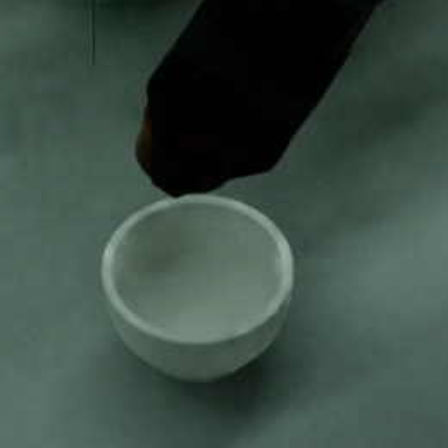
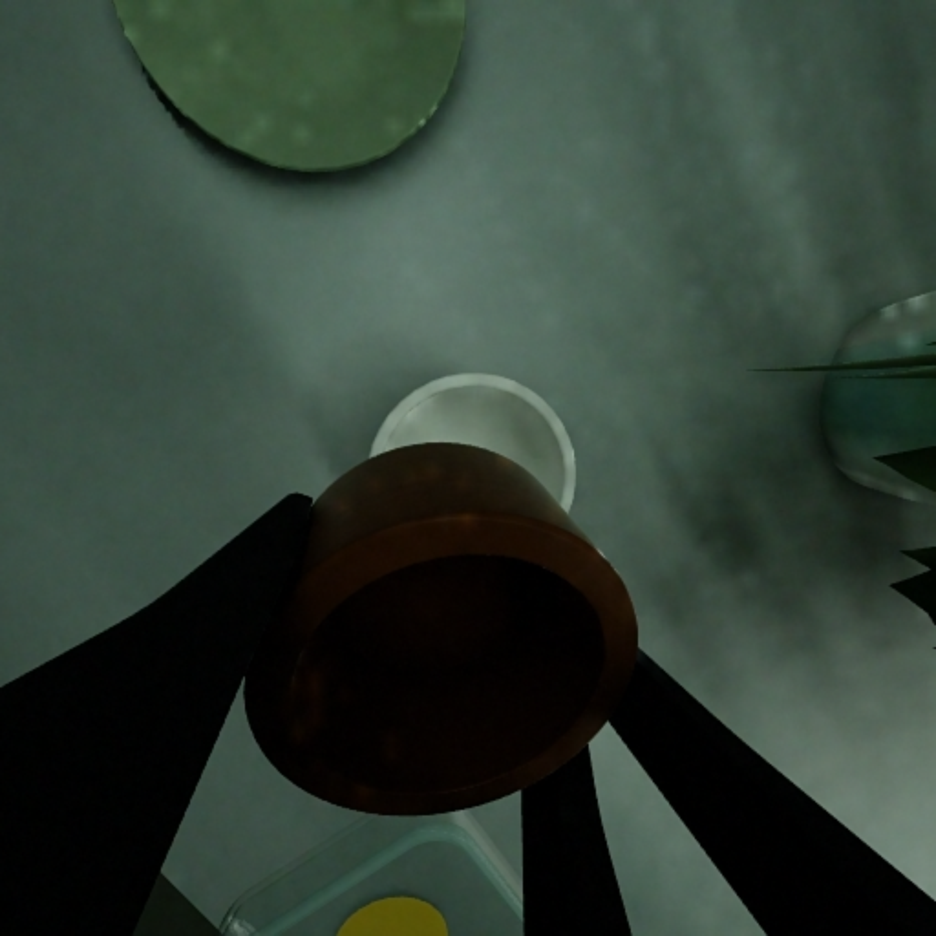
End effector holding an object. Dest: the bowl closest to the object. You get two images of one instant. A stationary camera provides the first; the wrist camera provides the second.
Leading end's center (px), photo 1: x=184, y=158
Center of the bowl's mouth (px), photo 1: x=197, y=266
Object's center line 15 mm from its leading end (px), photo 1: x=190, y=136
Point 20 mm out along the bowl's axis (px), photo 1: x=197, y=241
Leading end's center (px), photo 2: x=435, y=566
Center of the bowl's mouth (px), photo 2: x=475, y=481
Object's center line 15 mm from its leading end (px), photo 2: x=446, y=626
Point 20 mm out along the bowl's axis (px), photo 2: x=482, y=490
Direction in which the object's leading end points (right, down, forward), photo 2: [-0.18, -0.36, 0.91]
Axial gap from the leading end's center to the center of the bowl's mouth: 111.9 mm
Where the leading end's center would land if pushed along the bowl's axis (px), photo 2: x=421, y=470
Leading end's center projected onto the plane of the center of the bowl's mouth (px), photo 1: x=187, y=305

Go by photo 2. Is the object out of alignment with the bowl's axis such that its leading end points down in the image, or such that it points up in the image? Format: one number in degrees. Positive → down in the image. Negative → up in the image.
-13

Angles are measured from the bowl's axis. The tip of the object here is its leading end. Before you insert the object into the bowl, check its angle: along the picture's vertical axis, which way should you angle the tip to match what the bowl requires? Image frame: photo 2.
Down

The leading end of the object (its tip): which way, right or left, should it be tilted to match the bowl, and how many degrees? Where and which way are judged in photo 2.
Right, 3°

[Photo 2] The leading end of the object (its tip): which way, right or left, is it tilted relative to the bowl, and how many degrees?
Left, 3°

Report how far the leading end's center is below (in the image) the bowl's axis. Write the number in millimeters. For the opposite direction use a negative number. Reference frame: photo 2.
-5.8

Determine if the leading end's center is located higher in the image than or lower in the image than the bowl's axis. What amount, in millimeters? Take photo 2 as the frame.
Higher, 5.8 mm

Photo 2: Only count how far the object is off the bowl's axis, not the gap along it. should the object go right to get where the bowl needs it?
yes

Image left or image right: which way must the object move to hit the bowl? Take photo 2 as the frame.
Image right
